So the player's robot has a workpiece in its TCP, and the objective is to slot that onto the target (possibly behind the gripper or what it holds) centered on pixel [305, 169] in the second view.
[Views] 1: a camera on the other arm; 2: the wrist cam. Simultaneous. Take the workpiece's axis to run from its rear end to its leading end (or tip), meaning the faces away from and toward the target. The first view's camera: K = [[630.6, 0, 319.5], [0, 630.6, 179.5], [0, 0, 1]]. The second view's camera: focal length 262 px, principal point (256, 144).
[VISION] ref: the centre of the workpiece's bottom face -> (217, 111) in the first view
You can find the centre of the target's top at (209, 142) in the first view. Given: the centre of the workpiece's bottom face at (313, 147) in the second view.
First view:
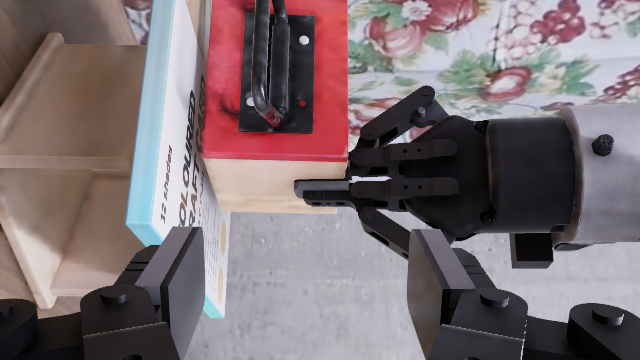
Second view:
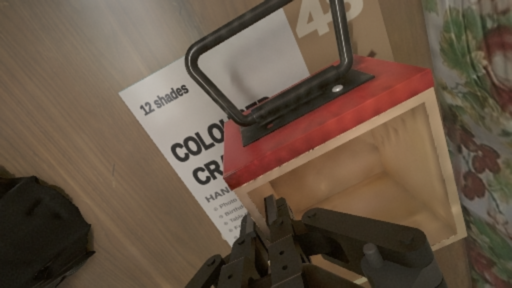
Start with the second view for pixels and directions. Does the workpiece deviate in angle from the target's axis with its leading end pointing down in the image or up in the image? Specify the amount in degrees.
1° up
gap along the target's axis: 7 mm
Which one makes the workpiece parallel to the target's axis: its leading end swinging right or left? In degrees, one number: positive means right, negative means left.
0
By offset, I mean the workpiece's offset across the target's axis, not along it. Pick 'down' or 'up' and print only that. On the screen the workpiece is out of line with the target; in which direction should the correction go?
down
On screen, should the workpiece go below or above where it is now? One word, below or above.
below
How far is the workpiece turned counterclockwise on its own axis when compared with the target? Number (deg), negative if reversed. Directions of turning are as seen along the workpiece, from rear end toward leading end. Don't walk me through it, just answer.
1
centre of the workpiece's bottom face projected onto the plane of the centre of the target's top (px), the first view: (207, 111)
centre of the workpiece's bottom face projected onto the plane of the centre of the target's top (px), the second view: (311, 144)
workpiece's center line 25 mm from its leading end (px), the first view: (252, 112)
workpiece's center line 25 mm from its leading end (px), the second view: (323, 160)
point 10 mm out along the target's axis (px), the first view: (223, 142)
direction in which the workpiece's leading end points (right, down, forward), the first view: [-1.00, -0.03, -0.04]
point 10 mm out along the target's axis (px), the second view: (308, 174)
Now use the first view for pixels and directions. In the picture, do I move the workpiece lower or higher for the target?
Move it lower in the picture.
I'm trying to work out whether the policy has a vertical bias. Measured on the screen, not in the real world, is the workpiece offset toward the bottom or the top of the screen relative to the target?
Top
